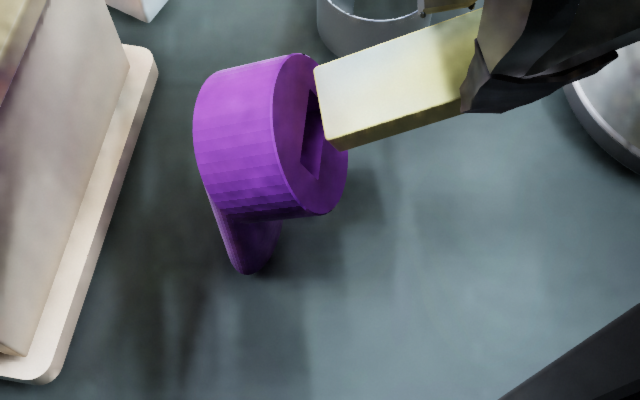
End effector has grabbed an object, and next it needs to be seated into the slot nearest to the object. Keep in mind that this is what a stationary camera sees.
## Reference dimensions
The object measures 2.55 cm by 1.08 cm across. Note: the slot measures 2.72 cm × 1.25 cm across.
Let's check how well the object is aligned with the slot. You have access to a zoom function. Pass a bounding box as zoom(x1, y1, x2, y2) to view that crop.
zoom(240, 0, 490, 250)
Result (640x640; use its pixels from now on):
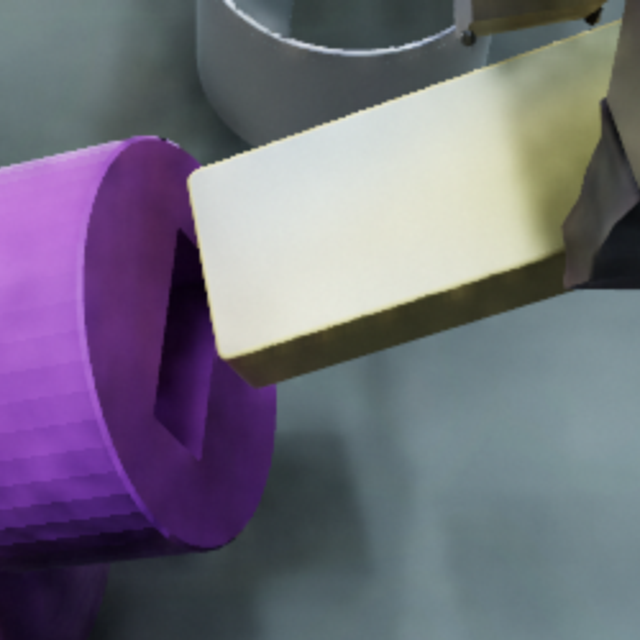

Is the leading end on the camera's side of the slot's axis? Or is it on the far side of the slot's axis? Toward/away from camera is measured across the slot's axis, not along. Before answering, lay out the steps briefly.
Leading end at (217, 282), slot at (189, 343)
Gap along the axis ≈ 7.0 mm
Pushed straight in, it lands at (166, 292)
Its miss has a component of 13.8 px towards the camera
Scale that way ≈ 3.62 px/mm
Offset = 13.8 / 3.62 = 3.8 mm
Final answer: Camera's side

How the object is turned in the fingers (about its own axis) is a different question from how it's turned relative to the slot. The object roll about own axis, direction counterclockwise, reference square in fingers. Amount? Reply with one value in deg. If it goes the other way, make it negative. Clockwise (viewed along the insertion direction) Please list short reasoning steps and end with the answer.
Across its leading end, its midline runs from (200, 191) to (234, 378)
Square in the fingers, that would run from (204, 196) to (230, 374)
So it's rolled about 5° counterclockwise
Final answer: +5

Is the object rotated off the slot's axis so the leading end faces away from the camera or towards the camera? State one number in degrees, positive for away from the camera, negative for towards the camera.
-10

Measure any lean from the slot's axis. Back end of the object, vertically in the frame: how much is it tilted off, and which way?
8°, up

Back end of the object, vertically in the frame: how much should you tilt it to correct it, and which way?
8°, down

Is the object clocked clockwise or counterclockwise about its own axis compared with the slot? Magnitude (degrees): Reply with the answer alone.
Counterclockwise, 10°

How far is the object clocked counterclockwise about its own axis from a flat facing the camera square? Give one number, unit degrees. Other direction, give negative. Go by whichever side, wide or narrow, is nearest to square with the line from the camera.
-29

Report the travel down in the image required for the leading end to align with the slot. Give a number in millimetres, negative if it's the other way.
+6.7

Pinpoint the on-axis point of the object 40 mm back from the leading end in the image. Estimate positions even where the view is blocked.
(540, 175)

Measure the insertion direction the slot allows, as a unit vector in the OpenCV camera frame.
[-0.89, 0.11, 0.45]

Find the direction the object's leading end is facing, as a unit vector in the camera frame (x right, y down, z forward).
[-0.92, 0.27, 0.30]
